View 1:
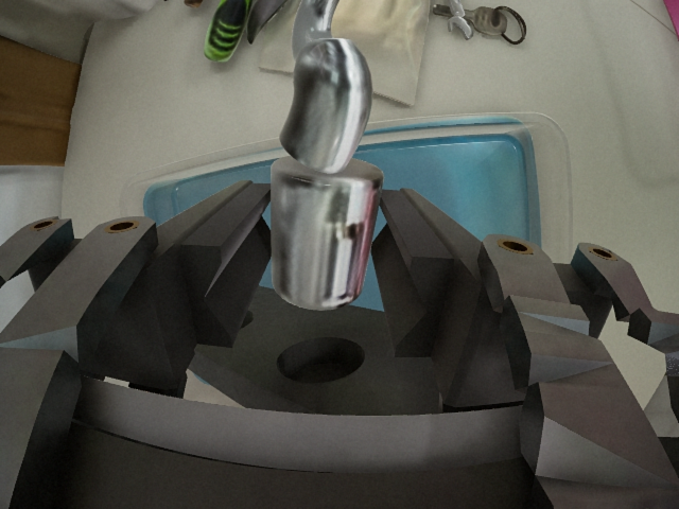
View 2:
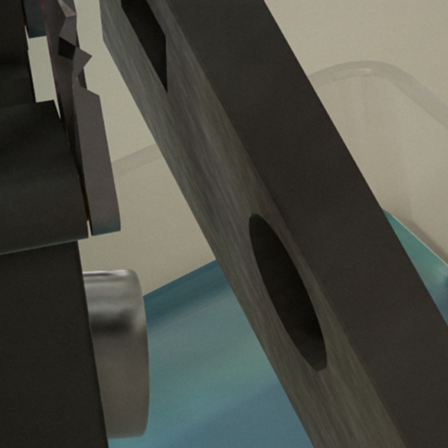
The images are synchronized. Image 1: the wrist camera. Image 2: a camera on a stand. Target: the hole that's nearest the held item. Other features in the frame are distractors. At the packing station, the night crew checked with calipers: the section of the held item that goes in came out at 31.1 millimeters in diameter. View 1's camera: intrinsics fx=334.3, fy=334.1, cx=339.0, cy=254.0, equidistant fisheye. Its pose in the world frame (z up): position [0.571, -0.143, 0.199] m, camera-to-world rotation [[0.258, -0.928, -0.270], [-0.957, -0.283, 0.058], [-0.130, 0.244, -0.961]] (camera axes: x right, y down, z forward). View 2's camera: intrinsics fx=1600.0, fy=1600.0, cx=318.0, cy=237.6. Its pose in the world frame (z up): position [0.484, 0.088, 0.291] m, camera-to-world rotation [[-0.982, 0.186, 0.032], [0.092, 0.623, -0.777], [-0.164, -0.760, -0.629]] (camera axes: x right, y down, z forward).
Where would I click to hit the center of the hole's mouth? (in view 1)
(320, 357)
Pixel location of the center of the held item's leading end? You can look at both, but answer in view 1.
(317, 281)
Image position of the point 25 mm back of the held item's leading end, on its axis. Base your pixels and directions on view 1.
(323, 214)
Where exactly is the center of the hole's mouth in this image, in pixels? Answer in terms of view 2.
(287, 293)
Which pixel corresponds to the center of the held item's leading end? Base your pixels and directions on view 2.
(139, 352)
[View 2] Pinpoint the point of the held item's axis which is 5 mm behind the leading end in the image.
(112, 354)
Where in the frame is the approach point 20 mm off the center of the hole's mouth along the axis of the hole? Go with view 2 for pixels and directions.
(190, 336)
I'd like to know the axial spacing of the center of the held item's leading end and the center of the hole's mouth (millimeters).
29.6
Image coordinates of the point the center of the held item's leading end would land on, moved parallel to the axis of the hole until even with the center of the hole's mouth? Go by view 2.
(282, 289)
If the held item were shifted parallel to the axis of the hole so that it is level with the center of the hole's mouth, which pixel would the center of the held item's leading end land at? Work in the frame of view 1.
(326, 356)
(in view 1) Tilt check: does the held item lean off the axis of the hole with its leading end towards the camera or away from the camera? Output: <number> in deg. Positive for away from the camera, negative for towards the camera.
+18.3
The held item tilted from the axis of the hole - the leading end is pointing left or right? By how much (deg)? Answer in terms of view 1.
9.2° left
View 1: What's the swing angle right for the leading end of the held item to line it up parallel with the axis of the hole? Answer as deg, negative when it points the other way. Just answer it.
+9.2
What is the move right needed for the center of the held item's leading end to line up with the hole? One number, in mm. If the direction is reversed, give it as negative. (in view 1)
-2.3
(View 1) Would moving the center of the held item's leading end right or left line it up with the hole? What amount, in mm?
2.3 mm left
